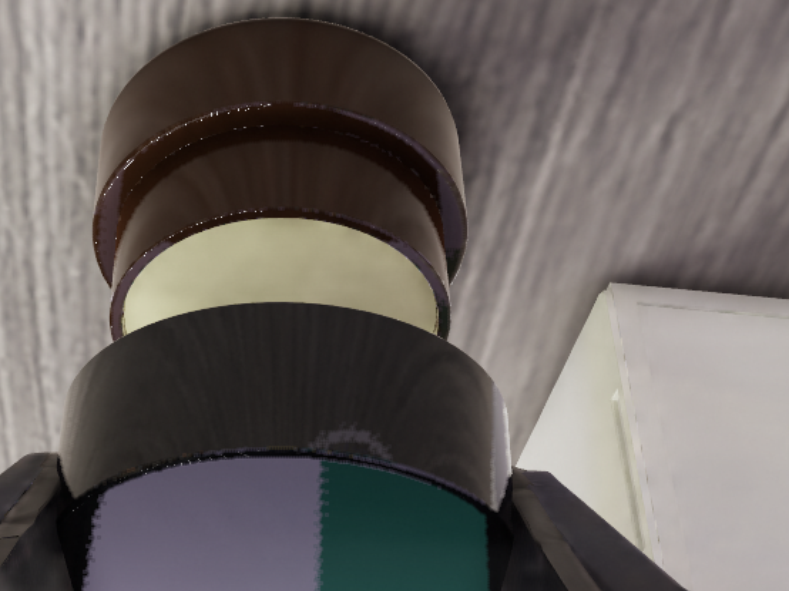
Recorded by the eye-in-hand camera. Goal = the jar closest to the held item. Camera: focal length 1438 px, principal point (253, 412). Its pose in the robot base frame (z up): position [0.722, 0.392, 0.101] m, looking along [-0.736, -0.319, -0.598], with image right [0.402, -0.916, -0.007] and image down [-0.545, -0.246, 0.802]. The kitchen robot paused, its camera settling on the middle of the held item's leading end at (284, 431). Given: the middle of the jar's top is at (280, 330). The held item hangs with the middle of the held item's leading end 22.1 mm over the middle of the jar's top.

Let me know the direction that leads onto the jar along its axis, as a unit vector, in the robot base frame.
[0.00, 0.00, -1.00]
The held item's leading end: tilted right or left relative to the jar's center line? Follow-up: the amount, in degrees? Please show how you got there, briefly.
Leading end at (284, 431)
10 mm back along its center line: (282, 518)
If it were straight, that would be at (284, 514)
The difference has a component of 2.5 px left
At about 10.19 px/mm, that's 2.5 / 10.19 = 0.2 mm
Its rear end leans asin(0.2 / 10) = 1° that way, so its leading end points right
=> Right, 1°
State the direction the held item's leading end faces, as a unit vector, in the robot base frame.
[0.09, 0.01, -1.00]
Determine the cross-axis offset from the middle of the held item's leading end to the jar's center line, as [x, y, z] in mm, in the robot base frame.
[-9.5, -3.9, 0.0]
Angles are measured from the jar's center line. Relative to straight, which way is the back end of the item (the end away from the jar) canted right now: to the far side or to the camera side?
Far side
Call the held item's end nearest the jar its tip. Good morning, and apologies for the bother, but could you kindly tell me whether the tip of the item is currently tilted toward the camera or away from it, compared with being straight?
Toward
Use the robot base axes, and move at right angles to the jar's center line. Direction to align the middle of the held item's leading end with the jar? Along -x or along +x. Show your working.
Move right ≈ -0.4 mm, along [0.42, -0.91, 0.00]
Move to the far side ≈ 10.3 mm, along [-0.91, -0.42, 0.00]
x: -0.4 × 0.42 + 10.3 × -0.91 = -9.5 mm
=> -x
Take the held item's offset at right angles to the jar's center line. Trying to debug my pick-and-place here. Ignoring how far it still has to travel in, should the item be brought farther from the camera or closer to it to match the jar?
Farther
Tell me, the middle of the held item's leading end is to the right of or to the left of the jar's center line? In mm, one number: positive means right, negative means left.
0.4
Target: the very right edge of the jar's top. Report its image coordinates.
(452, 329)
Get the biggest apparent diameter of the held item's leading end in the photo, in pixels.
444 px
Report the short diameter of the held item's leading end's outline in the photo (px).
231 px
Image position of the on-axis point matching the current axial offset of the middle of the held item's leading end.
(280, 487)
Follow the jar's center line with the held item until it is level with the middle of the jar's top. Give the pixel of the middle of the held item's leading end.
(283, 270)
